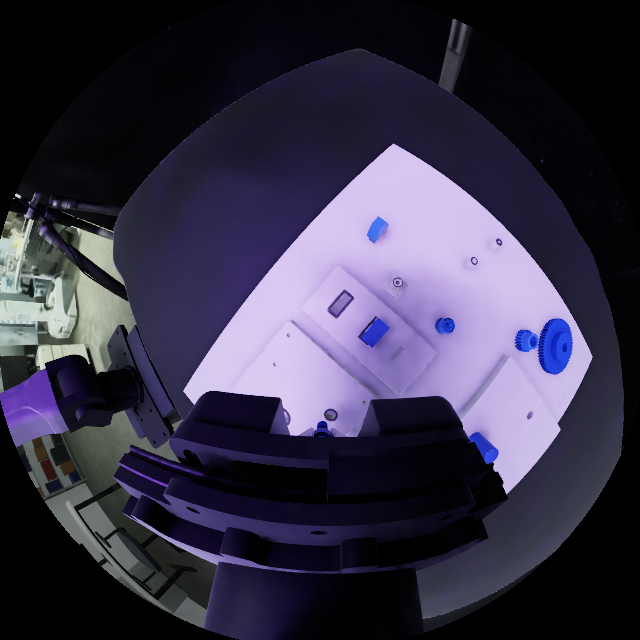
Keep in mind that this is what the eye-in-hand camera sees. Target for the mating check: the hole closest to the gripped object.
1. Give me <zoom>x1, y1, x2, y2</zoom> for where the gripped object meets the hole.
<zoom>280, 370, 380, 470</zoom>
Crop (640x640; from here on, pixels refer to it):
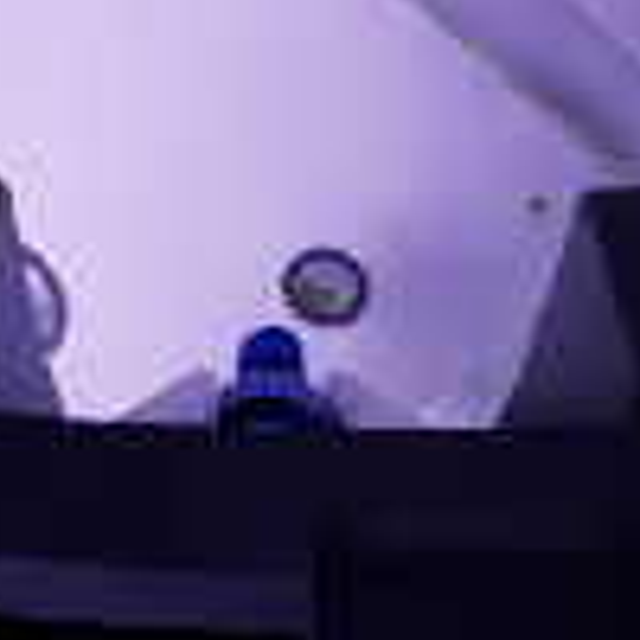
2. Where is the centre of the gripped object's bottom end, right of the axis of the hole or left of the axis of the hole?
left
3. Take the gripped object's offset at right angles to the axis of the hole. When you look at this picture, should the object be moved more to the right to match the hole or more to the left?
right
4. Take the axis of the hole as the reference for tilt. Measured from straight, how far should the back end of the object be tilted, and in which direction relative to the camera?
6°, away from the camera
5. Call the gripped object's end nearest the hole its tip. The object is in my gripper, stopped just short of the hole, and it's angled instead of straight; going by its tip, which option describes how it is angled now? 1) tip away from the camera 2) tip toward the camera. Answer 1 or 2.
1
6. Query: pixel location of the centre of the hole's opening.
[324, 288]
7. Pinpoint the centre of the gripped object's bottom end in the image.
[270, 354]
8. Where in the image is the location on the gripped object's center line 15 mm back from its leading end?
[269, 401]
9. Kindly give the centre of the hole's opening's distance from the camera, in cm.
21.1 cm
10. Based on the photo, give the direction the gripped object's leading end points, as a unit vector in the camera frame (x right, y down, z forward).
[0.02, 0.09, 1.00]
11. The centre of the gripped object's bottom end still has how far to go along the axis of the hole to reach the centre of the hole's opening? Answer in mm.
29 mm
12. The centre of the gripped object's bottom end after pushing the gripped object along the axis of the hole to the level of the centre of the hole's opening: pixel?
[304, 271]
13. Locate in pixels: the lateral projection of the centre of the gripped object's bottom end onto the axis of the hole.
[294, 373]
